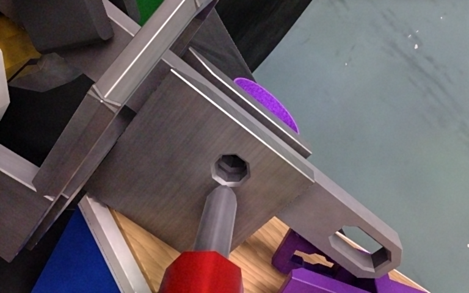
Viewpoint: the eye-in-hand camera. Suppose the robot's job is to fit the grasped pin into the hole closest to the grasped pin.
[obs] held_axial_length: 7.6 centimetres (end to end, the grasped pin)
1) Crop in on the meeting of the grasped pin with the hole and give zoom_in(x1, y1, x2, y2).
zoom_in(170, 130, 300, 260)
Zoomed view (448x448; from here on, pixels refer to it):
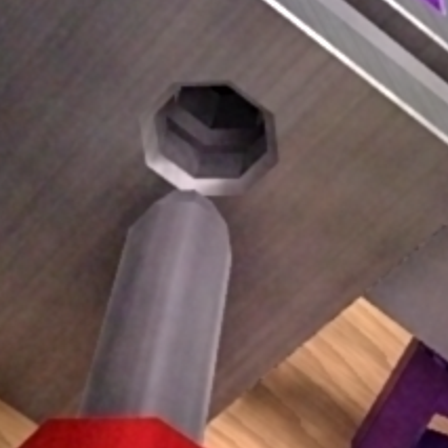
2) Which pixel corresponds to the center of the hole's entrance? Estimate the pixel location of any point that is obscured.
[209, 139]
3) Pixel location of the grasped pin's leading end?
[187, 209]
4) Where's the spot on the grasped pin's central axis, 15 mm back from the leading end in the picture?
[163, 323]
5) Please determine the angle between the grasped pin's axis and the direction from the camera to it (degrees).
35.0
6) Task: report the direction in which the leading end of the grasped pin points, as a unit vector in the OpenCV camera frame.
[0.10, -0.46, 0.88]
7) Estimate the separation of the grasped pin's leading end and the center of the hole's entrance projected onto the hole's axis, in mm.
1.3
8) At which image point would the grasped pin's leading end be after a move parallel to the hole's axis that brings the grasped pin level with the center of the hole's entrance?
[190, 200]
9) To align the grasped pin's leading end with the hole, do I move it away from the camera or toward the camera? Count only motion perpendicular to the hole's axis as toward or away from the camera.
Toward
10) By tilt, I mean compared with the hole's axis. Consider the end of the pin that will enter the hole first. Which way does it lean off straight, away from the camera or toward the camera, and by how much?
Away from the camera, 2.2°
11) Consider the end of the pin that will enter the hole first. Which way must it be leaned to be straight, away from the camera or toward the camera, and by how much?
Toward the camera, 2.2°
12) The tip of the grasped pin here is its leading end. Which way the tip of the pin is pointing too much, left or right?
It points too much to the left.
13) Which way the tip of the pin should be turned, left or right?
It should be turned to the right.
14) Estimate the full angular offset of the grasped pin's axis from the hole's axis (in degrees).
2.8
